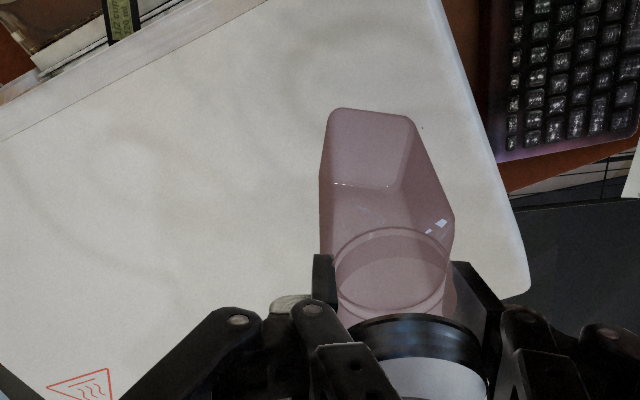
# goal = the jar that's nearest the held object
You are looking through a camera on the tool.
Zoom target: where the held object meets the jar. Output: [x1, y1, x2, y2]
[240, 160, 480, 400]
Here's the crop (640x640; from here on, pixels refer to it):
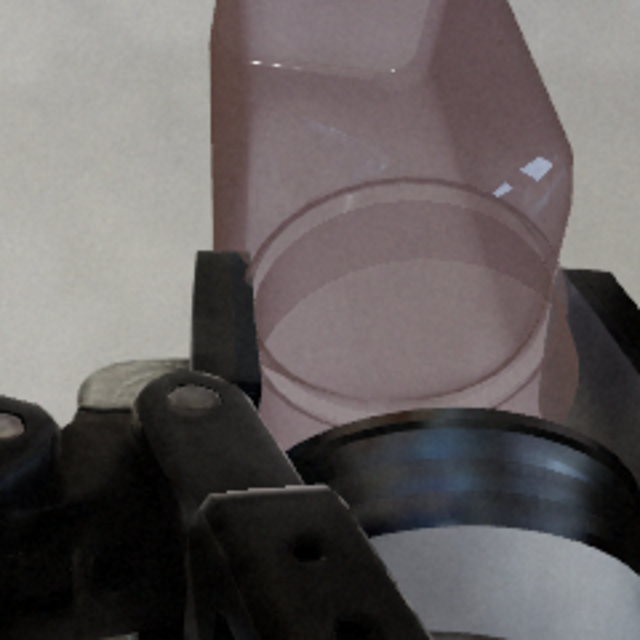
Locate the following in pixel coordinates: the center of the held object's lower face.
(435, 524)
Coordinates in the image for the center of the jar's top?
(416, 386)
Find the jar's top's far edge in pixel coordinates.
(432, 497)
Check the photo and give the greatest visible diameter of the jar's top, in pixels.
325 px
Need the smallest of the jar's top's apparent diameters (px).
236 px
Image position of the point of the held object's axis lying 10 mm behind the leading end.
(444, 612)
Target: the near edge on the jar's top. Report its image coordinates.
(397, 260)
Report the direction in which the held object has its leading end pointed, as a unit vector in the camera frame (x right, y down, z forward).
[0.03, -0.67, 0.74]
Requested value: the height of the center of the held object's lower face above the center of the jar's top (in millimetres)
13 mm
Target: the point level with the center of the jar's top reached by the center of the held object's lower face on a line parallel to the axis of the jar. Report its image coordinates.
(422, 434)
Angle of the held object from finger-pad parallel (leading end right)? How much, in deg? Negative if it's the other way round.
1.4
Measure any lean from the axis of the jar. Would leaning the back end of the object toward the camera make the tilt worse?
No
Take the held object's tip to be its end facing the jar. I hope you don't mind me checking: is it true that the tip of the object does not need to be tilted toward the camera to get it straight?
Yes
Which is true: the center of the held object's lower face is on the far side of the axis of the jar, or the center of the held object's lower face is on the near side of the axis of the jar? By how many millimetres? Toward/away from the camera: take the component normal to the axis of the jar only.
Far side, 8 mm
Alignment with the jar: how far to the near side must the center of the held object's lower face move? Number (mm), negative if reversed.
8
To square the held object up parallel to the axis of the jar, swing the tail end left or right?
Right
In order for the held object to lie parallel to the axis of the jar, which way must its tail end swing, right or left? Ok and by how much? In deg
Right, 1.9°
